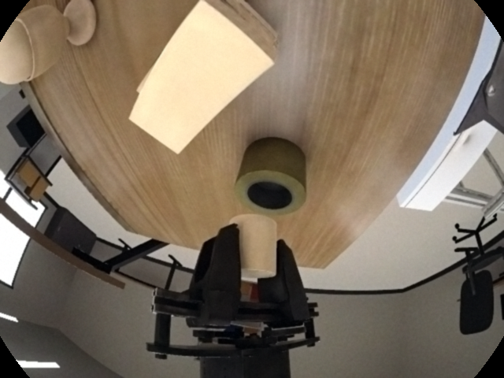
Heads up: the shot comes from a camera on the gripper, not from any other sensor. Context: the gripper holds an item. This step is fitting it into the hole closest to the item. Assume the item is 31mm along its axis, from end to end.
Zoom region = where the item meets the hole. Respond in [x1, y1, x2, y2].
[190, 130, 360, 300]
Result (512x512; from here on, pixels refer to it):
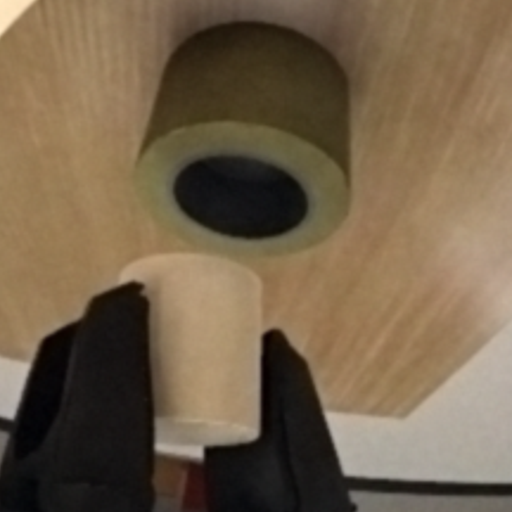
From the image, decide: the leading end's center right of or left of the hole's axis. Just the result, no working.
left
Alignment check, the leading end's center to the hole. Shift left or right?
right
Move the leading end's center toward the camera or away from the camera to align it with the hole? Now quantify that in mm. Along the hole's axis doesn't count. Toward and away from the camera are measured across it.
away, 7.0 mm
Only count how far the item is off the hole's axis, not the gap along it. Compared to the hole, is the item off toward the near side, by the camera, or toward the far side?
Toward the near side, 7.0 mm.
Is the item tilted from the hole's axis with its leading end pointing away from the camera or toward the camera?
toward
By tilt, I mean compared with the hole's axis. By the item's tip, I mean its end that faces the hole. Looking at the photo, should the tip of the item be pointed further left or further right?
It should be pointed further right.
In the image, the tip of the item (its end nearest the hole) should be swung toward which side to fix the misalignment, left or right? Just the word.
right
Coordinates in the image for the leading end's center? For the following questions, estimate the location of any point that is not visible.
[191, 283]
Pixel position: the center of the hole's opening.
[240, 200]
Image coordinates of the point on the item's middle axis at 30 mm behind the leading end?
[183, 430]
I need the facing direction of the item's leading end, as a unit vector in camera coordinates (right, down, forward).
[0.05, -0.83, 0.55]
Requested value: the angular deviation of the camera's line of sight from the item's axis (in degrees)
66.3 degrees
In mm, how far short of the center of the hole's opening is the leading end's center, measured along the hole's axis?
27.5 mm
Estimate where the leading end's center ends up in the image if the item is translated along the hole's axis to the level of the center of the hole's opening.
[211, 177]
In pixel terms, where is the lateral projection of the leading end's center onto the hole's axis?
[224, 304]
